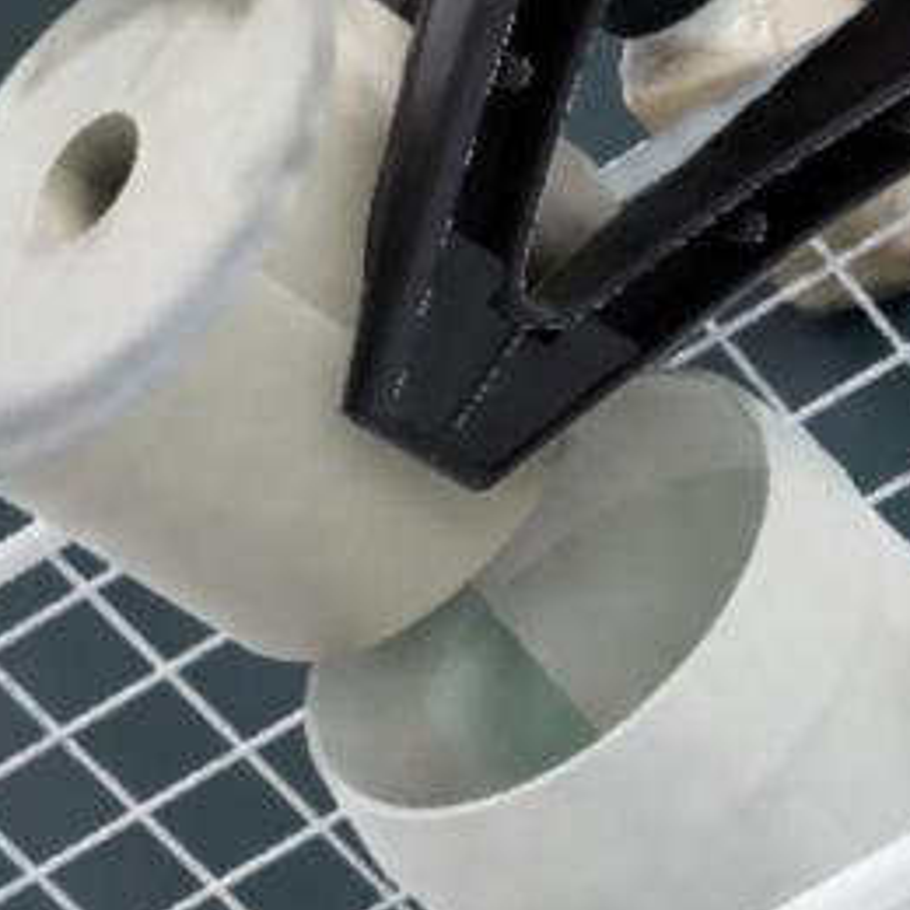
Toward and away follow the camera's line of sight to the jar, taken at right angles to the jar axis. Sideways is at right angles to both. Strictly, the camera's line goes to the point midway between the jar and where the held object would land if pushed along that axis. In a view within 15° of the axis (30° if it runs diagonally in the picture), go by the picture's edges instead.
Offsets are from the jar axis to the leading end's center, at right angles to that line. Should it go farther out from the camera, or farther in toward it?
Farther in toward the camera, 26 mm.

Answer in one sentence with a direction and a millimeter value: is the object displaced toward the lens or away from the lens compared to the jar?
It is displaced 26 mm away from the lens.

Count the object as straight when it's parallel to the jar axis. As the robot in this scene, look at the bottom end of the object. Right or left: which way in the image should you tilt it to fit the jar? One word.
left

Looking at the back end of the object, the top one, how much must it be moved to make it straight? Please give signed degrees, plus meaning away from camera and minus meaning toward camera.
+2°

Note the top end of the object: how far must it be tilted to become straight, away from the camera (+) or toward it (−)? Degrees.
2°

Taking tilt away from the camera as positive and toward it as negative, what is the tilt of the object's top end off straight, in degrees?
-2°
